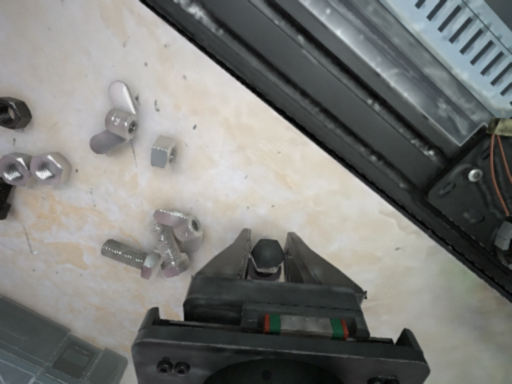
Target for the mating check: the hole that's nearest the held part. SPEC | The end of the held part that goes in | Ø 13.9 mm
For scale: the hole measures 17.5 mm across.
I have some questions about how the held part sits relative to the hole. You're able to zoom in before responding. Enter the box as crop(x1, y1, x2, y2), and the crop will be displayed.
crop(210, 200, 310, 300)
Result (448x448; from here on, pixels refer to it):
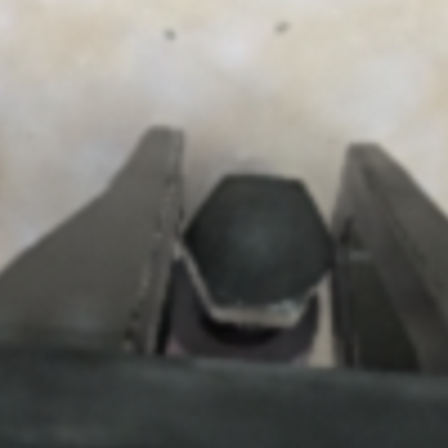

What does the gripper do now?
Tilt the held part's back end 14° away from the camera, pivoting on its leading end. Shift the held part 2 mm left. Then push it straight in.

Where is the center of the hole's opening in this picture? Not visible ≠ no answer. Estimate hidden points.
[241, 301]

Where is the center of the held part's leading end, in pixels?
[250, 297]

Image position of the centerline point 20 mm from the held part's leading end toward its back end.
[256, 266]

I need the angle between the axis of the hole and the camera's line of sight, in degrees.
29°

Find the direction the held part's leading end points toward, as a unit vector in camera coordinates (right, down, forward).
[-0.02, 0.50, 0.87]

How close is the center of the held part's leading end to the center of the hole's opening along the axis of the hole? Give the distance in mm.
2 mm

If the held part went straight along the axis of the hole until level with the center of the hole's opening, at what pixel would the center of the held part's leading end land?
[249, 302]

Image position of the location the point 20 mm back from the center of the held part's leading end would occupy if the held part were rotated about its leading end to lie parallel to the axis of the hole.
[262, 238]

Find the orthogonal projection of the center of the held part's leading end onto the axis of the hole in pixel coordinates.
[242, 296]
